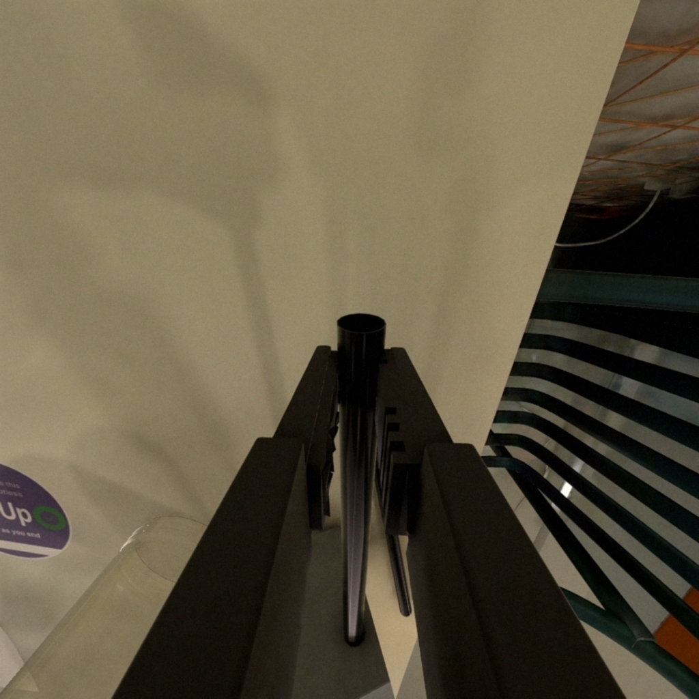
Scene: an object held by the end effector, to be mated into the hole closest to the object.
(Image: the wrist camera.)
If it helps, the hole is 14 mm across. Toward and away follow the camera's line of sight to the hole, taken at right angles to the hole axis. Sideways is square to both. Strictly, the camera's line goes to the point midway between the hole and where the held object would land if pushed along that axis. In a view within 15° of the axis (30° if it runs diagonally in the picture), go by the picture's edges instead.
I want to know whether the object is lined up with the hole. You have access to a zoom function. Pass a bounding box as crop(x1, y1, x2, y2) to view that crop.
crop(290, 580, 390, 680)
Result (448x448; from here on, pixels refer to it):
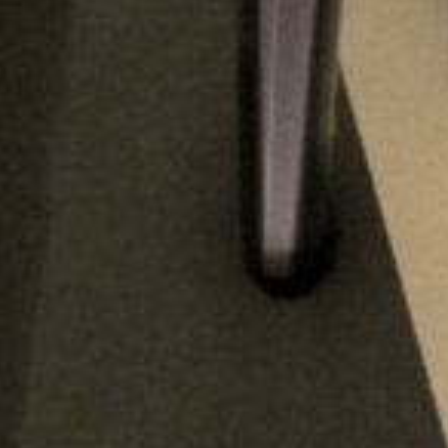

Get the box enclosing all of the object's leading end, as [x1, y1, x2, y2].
[239, 156, 325, 279]

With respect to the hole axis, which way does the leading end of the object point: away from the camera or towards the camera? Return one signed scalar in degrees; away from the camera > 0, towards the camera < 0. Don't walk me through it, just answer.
+14

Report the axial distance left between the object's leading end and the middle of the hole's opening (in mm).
2 mm

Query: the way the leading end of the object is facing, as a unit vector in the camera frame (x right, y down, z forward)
[0.00, 0.87, 0.49]

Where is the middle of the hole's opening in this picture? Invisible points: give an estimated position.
(288, 227)

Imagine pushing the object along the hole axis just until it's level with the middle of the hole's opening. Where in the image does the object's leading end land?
(284, 223)

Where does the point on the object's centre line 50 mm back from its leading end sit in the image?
(286, 56)

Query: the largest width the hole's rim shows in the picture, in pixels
139 px

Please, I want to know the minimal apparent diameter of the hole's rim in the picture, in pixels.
101 px

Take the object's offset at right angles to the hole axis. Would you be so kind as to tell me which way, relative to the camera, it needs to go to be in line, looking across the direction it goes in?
Toward the camera

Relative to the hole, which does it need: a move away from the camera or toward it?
toward

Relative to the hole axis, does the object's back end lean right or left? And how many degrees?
right, 6 deg

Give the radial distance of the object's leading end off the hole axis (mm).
1 mm
